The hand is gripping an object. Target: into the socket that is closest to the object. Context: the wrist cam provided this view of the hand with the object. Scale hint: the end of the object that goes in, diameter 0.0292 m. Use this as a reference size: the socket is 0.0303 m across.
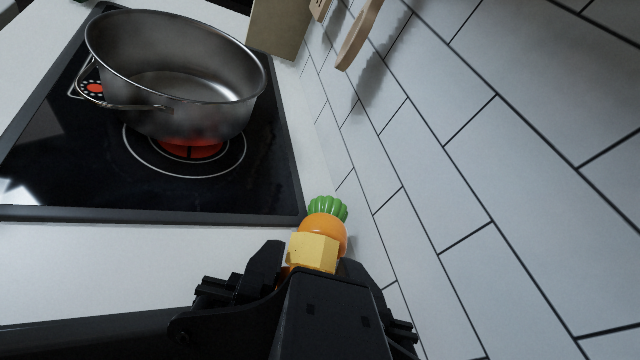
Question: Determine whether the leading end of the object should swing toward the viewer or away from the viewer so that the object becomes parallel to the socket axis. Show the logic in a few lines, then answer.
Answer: If it were straight, the object would be seen about 57° from end-on
It's seen about 78° from end-on
Its tail end leans 78 - 57 = 21° away from the viewer, so its leading end points toward the viewer
Answer: away
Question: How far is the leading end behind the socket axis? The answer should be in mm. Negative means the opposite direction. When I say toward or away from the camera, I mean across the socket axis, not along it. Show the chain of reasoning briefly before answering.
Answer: Leading end at (315, 239), socket at (319, 249)
Gap along the axis ≈ 6.2 mm
Pushed straight in, it lands at (317, 231)
Its miss has a component of 17.8 px toward the viewer
Scale that way ≈ 0.85 px/mm
Offset = 17.8 / 0.85 = 20.9 mm
Answer: -20.9
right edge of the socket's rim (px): (341, 255)
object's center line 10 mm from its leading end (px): (312, 255)
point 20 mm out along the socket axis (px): (313, 276)
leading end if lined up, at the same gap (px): (317, 257)
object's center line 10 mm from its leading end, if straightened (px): (312, 253)
